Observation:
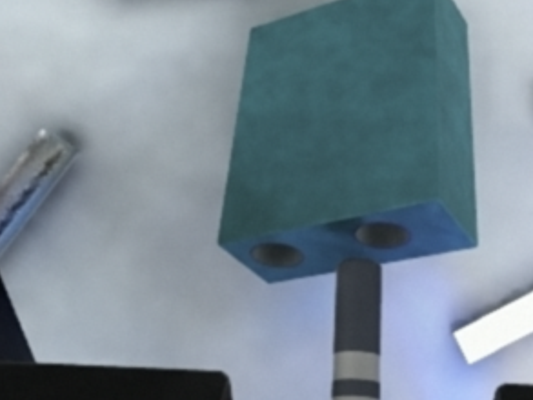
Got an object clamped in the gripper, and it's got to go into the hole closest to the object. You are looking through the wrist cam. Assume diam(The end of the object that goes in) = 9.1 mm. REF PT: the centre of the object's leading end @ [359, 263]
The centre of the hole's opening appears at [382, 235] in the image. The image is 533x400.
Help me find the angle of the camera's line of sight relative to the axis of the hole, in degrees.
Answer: 62
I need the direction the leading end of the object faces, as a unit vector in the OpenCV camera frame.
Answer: [0.05, -0.89, 0.46]
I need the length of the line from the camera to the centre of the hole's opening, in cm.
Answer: 17.8 cm
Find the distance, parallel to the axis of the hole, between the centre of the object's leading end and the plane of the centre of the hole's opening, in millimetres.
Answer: 6.6 mm
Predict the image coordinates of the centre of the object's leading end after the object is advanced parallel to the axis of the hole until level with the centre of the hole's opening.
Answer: [360, 234]
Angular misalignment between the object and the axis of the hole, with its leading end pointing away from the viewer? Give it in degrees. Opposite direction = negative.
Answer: -10
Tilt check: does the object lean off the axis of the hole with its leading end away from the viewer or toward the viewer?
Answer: Toward
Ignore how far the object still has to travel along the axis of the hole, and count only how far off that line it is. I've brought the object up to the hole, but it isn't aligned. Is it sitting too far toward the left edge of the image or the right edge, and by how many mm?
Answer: The left edge, 4.6 mm
